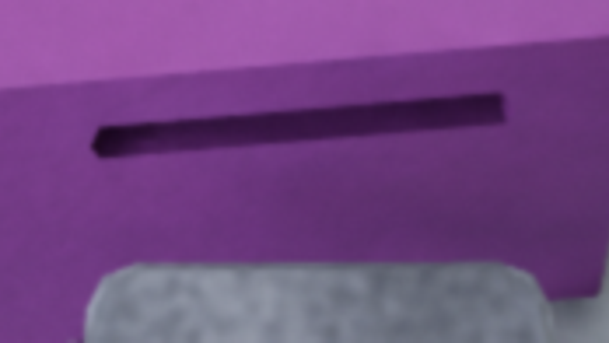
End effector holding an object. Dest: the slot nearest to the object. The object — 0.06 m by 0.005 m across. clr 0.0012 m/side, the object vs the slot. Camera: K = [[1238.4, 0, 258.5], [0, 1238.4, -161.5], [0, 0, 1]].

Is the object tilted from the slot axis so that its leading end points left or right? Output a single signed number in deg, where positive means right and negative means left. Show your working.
Leading end at [316, 262]
10 mm back along its center line: [317, 340]
If it were straight, that would be at [323, 333]
The difference has a component of 6.5 px left
At about 7.89 px/mm, that's 6.5 / 7.89 = 0.8 mm
Its tail end leans asin(0.8 / 10) = 5° that way, so its leading end points right
So: +5
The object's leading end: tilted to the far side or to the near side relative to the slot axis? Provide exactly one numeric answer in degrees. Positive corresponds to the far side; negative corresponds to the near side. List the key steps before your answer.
Leading end at [316, 262]
10 mm back along its center line: [317, 340]
If it were straight, that would be at [323, 333]
The difference has a component of 7.1 px to the far side
At about 3.99 px/mm, that's 7.1 / 3.99 = 1.8 mm
Its tail end leans asin(1.8 / 10) = 10° that way, so its leading end points to the near side
So: -10
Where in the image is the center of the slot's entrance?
[302, 125]
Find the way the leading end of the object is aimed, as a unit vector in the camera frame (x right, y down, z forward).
[0.01, -0.77, 0.63]
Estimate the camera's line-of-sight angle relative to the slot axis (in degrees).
53
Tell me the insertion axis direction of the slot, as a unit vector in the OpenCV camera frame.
[-0.06, -0.64, 0.77]
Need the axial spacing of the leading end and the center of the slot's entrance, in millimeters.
22.2
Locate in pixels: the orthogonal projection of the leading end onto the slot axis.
[316, 262]
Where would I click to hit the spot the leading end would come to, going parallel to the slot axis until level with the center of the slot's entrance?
[302, 125]
